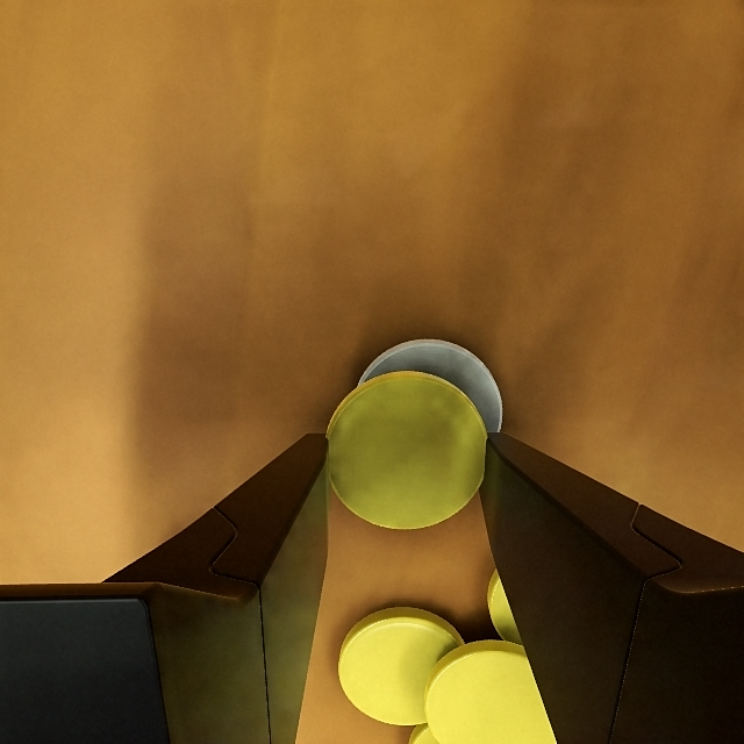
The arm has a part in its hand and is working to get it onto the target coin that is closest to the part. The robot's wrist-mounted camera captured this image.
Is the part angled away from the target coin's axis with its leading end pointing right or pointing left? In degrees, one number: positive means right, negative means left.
-4
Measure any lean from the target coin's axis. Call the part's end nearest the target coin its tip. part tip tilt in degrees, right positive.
-4
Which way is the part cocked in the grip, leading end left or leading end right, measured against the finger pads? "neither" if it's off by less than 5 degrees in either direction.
neither
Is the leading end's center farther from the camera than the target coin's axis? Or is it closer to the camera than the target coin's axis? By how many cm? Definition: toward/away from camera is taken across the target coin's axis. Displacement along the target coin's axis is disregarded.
farther, 0.25 cm
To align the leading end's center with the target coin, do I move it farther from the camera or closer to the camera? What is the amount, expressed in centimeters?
closer, 0.25 cm
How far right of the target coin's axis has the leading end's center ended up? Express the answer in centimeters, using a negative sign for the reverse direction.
-0.44
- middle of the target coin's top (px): (427, 416)
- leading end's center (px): (405, 447)
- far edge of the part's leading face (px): (411, 519)
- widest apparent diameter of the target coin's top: 152 px
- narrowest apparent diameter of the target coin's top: 141 px
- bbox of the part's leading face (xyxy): [324, 370, 485, 520]
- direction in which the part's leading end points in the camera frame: [-0.02, -0.26, 0.96]
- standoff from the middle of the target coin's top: 0.86 cm
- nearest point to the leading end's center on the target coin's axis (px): (429, 432)
